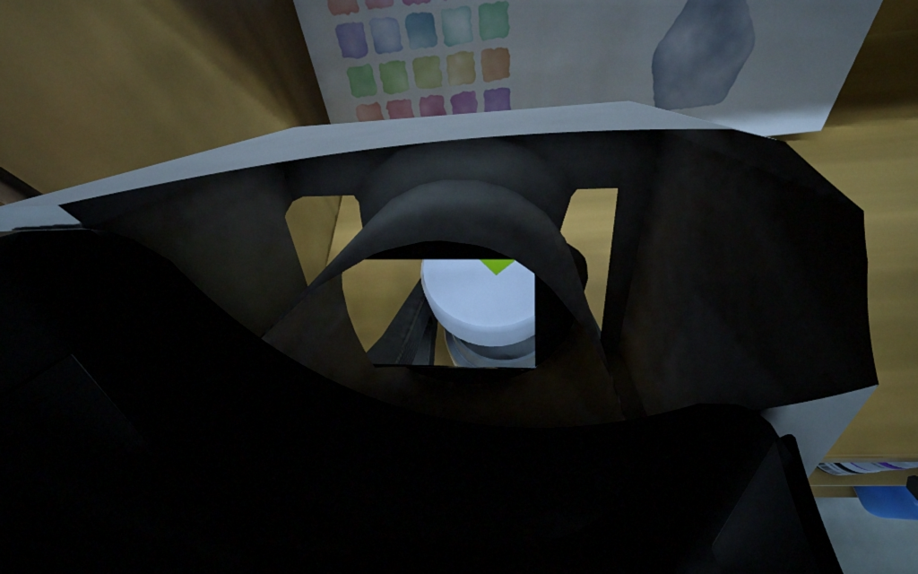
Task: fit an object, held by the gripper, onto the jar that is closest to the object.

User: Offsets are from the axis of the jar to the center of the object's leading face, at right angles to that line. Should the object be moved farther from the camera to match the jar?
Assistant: No
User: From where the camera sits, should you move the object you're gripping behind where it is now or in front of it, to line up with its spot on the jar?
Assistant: In front
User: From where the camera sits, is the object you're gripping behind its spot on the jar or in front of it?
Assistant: Behind
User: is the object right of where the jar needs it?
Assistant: no
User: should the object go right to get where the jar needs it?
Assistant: yes
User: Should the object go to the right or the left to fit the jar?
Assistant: It should go to the right.
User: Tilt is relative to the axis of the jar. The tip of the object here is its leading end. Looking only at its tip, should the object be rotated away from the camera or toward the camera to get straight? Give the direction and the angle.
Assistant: Toward the camera, 1.5°
